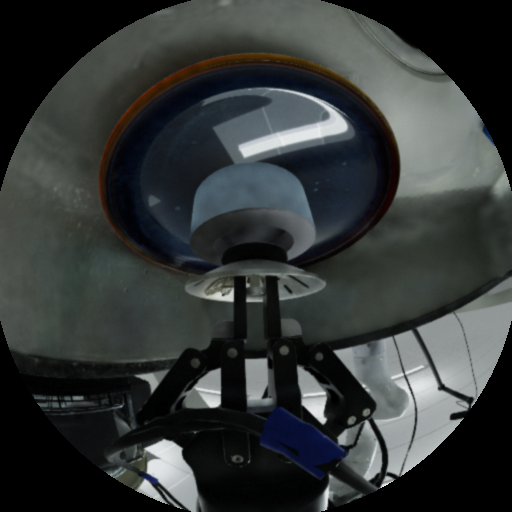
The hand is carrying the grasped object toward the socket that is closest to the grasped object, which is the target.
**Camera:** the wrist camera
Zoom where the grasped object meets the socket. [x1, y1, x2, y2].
[170, 190, 320, 340]
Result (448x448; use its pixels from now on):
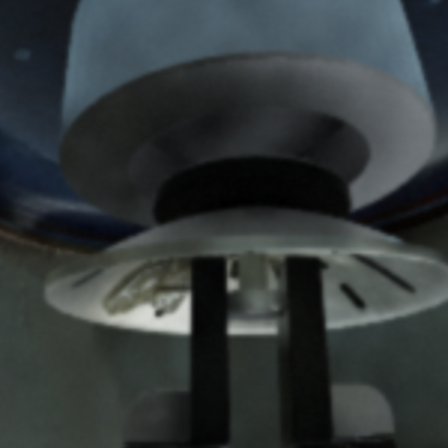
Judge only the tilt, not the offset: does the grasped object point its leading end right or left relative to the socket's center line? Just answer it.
Right
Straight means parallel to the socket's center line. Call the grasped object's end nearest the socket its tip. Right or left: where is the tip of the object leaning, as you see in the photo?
right
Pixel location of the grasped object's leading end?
[251, 187]
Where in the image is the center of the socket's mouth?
[250, 172]
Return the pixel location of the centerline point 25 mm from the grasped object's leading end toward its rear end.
[254, 302]
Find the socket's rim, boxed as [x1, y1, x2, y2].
[128, 106, 370, 216]
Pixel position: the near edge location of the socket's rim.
[244, 107]
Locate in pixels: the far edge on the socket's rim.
[254, 215]
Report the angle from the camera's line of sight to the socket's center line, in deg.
65 degrees
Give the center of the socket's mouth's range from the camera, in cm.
11.6 cm
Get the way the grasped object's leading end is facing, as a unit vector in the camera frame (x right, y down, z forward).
[-0.03, -0.93, 0.37]
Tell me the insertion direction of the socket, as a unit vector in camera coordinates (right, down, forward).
[-0.09, -0.92, 0.39]
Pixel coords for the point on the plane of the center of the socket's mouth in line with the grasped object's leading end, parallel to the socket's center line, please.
[250, 177]
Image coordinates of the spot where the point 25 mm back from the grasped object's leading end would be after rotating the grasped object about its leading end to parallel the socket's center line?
[261, 301]
